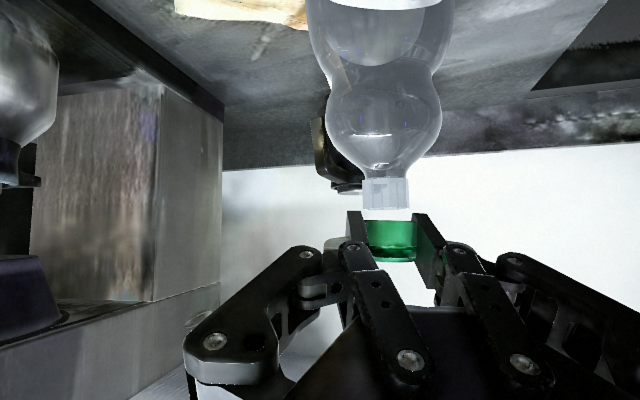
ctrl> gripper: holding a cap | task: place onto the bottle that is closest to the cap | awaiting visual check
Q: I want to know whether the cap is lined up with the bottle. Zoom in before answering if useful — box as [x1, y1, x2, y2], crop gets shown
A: [330, 180, 440, 290]
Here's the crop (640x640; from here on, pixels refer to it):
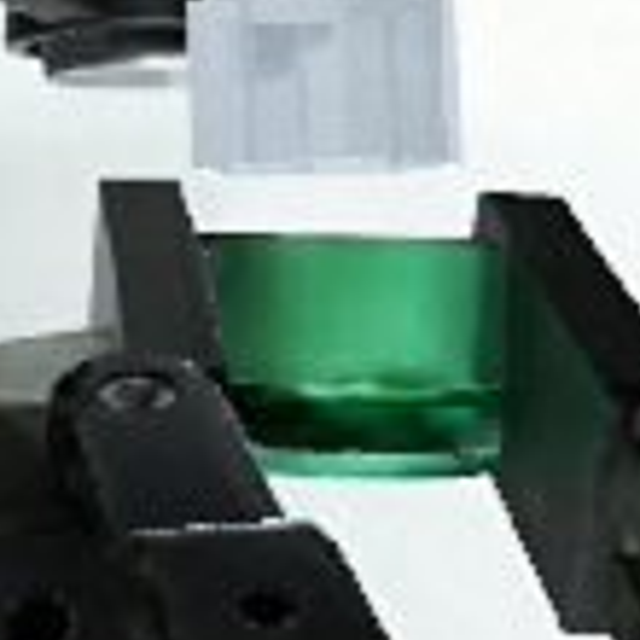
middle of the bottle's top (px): (326, 169)
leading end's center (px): (329, 236)
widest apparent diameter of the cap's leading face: 349 px
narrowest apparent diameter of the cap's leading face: 7 px
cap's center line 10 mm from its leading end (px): (328, 348)
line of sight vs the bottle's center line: 86°
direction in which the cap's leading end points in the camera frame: [0.02, -1.00, 0.08]
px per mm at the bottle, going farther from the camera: 0.7
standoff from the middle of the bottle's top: 6.5 mm
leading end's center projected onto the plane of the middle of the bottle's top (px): (327, 163)
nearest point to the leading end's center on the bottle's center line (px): (328, 238)
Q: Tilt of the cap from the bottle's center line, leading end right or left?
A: right
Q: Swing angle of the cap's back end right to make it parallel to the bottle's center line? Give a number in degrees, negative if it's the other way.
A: 2
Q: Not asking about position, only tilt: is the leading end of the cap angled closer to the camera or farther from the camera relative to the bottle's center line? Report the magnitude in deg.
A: 0°
